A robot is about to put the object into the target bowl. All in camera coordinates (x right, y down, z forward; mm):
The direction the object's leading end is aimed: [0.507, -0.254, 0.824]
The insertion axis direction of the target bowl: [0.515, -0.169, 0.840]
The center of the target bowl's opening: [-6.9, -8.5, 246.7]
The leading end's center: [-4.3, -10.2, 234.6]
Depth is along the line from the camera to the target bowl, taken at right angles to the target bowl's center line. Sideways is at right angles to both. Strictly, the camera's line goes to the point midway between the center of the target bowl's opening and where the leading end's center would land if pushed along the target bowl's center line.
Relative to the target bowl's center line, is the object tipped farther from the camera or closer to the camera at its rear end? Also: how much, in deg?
Farther, 1 deg

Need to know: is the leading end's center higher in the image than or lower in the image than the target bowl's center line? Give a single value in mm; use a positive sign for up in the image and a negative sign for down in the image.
1.5

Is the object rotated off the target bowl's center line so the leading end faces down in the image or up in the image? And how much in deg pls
Up, 5 deg

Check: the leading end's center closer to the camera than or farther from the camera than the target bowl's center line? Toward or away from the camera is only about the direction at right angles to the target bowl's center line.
Closer
